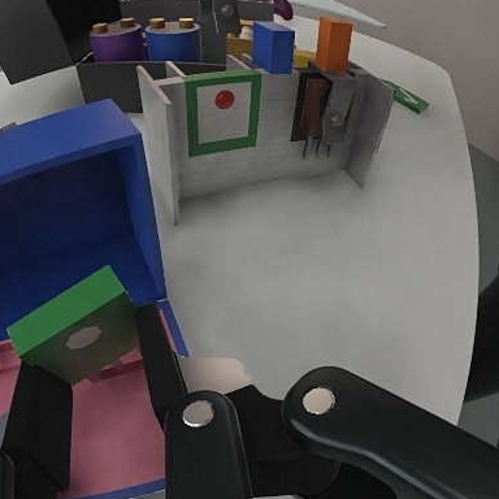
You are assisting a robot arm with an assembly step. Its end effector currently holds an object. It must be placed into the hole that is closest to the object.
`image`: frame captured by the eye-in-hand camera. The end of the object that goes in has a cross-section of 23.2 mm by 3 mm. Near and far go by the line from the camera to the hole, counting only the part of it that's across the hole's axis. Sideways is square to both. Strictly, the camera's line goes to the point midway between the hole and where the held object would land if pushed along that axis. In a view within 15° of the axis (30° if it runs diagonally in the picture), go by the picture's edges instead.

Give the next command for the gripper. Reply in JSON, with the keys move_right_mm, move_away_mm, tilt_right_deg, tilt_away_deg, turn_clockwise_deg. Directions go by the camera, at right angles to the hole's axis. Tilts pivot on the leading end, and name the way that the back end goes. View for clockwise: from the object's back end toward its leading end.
{"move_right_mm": -0.3, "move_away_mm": 0.1, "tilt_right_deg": 8, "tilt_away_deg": 4, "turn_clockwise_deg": 13}
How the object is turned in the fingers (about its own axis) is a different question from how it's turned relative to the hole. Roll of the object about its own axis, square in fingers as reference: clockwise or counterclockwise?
counterclockwise
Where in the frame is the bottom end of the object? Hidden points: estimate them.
(121, 366)
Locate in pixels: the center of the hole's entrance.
(122, 369)
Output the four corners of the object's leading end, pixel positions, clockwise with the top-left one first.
(96, 379), (145, 349), (147, 353), (98, 383)
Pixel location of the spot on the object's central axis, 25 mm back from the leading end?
(100, 347)
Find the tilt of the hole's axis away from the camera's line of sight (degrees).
22.2
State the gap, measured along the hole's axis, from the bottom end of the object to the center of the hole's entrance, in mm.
2.8
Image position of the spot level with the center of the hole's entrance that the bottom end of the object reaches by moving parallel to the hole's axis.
(122, 369)
